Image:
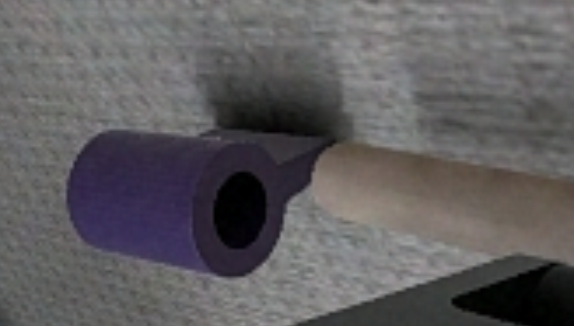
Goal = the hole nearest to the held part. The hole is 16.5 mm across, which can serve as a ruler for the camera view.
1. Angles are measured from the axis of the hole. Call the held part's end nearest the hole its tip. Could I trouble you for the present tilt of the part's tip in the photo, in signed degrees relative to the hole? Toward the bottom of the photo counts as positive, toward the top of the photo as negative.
-3°
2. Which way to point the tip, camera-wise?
Toward the camera.
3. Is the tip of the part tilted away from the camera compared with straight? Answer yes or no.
yes
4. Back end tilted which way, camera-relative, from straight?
Toward the camera.
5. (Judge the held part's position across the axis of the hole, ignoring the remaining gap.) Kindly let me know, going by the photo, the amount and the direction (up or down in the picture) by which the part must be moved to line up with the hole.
Down, 9.4 mm
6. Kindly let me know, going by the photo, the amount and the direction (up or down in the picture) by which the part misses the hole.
Up, 9.4 mm
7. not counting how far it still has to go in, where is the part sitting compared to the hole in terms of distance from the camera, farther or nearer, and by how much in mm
farther, 2.5 mm
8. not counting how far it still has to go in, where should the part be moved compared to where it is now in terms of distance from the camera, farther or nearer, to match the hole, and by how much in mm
nearer, 2.5 mm
